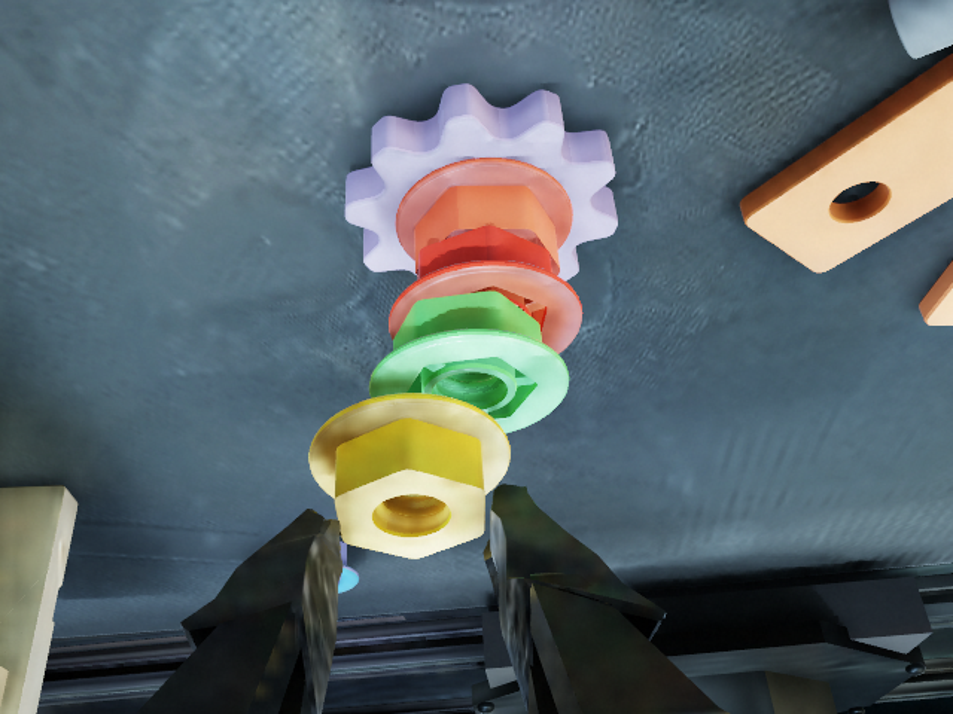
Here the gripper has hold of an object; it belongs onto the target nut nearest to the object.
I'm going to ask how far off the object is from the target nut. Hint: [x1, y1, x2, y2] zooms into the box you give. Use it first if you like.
[210, 130, 760, 680]
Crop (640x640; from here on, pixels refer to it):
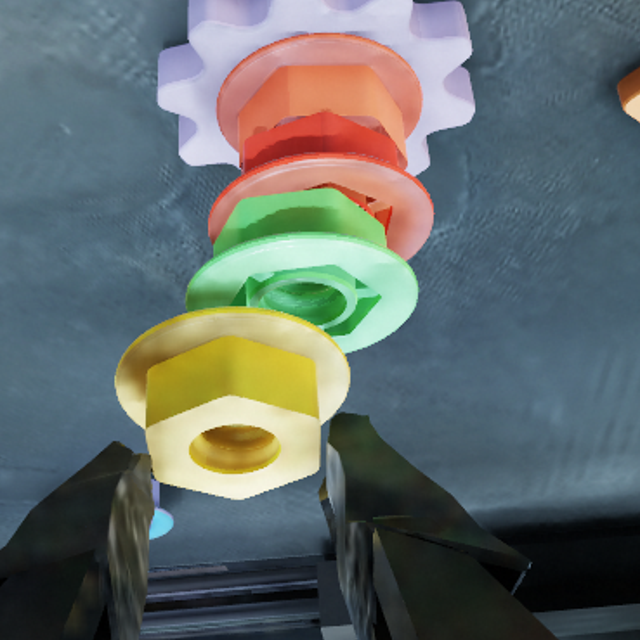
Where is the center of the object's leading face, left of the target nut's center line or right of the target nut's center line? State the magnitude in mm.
10.6 mm left
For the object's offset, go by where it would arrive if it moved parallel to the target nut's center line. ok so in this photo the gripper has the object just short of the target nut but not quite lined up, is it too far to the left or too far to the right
too far to the left
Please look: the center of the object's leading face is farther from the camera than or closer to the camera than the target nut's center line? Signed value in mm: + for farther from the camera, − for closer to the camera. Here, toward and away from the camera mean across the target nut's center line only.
6.1
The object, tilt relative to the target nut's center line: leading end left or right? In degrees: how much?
0 deg
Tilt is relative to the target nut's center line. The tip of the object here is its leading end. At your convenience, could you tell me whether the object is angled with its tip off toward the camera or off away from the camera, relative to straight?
Away
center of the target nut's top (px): (302, 307)
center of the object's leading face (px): (233, 377)
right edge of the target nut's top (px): (419, 302)
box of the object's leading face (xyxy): [116, 302, 349, 441]
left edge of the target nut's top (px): (184, 313)
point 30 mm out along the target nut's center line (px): (315, 502)
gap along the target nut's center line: 7.9 mm
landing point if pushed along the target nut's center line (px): (232, 331)
